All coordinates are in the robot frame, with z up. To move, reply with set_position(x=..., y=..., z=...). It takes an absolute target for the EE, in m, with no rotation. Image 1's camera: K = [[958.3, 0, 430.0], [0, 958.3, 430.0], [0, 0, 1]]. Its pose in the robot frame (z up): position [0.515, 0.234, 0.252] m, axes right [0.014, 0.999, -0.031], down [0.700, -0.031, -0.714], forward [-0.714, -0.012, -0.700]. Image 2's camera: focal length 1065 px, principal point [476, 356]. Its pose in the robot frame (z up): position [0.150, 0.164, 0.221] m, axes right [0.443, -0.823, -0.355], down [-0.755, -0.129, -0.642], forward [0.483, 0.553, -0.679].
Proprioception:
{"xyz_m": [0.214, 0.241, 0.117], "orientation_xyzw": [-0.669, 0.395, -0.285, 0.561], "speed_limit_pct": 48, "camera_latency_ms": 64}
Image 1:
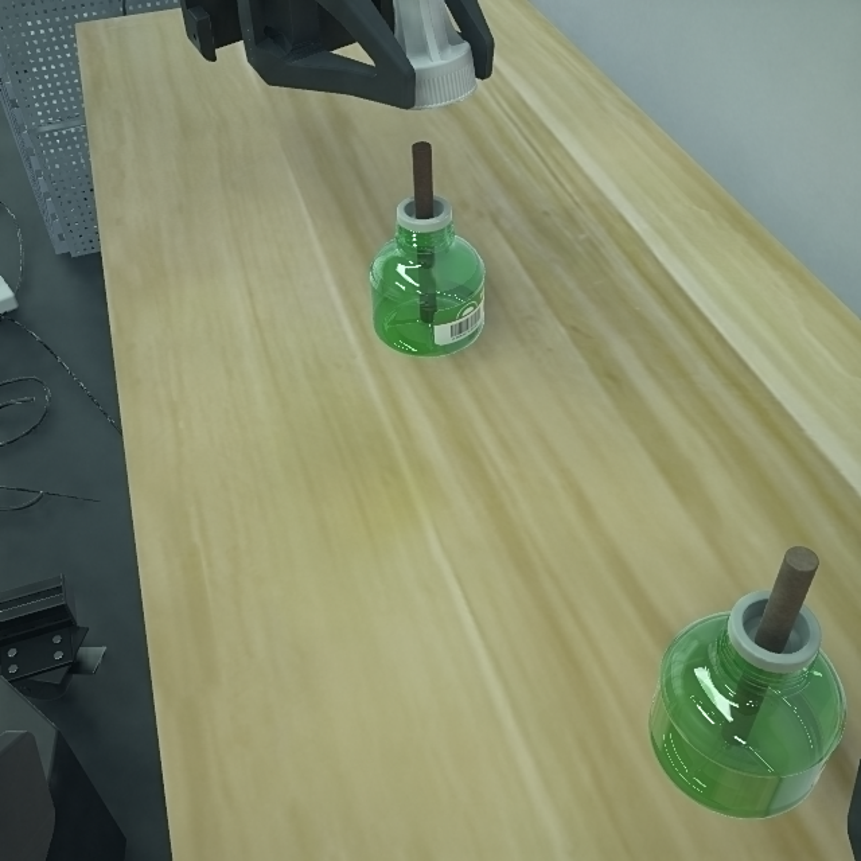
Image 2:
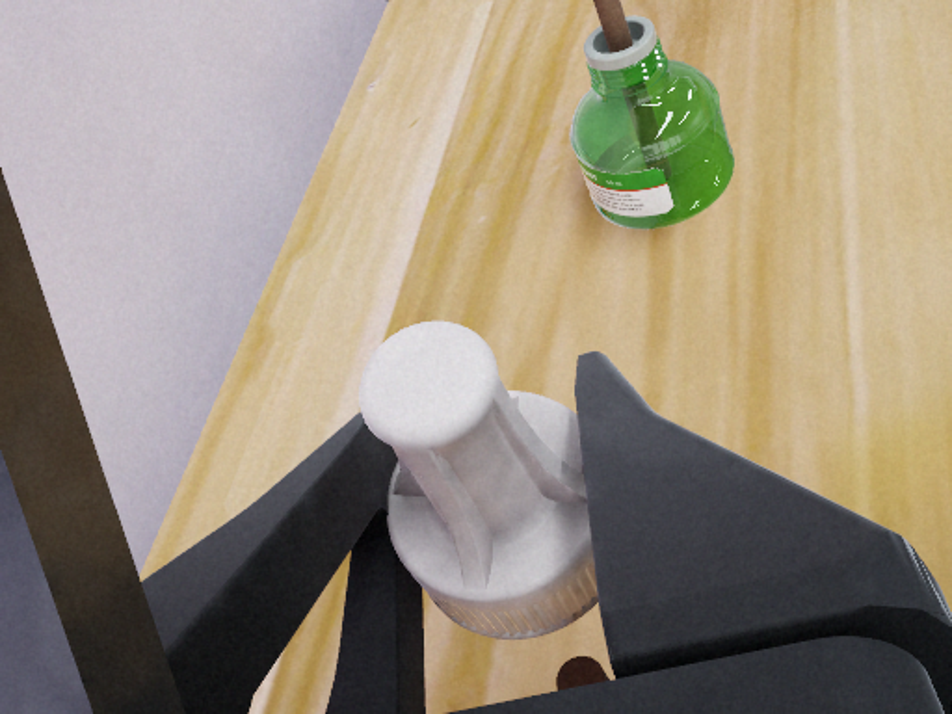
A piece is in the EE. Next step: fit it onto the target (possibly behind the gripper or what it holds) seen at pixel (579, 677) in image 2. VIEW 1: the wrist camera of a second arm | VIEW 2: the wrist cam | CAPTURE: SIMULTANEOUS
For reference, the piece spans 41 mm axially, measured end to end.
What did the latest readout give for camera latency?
64 ms

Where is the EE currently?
[0.214, 0.241, 0.117]

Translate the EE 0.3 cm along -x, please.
set_position(x=0.211, y=0.241, z=0.117)
